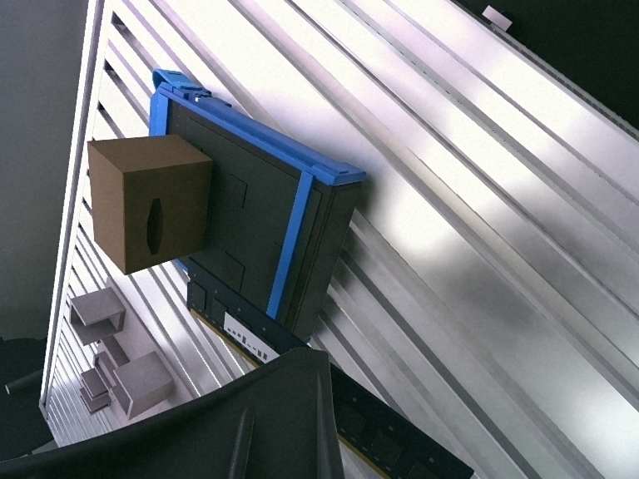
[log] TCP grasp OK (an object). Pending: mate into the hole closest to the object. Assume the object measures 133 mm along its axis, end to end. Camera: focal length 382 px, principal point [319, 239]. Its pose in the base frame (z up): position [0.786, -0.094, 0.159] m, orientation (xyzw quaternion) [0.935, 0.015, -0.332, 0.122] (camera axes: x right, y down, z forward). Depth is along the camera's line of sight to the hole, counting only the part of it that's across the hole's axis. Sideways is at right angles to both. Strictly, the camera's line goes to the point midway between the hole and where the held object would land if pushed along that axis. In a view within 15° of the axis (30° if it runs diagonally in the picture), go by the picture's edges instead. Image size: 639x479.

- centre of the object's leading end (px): [188, 283]
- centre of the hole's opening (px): [155, 227]
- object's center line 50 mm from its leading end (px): [264, 344]
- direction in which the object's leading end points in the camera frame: [-0.77, -0.44, 0.45]
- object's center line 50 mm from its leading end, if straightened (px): [258, 353]
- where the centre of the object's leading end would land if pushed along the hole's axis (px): [142, 237]
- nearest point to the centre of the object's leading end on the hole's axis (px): [202, 272]

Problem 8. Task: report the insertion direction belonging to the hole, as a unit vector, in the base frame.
[-0.90, 0.43, 0.00]

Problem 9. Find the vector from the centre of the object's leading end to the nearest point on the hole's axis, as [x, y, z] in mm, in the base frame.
[1.8, 3.7, -6.8]

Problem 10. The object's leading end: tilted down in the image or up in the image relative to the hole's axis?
down

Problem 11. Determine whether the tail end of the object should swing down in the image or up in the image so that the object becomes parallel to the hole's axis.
down

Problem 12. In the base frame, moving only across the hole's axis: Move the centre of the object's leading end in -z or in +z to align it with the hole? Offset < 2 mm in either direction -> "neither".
-z

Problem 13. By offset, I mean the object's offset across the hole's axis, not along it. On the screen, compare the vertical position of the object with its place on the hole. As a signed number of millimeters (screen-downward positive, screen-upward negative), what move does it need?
-7.9 mm

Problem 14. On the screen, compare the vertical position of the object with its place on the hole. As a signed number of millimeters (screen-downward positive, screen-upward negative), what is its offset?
+7.9 mm

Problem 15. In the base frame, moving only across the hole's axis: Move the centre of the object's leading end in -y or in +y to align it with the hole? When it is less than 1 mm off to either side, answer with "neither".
+y
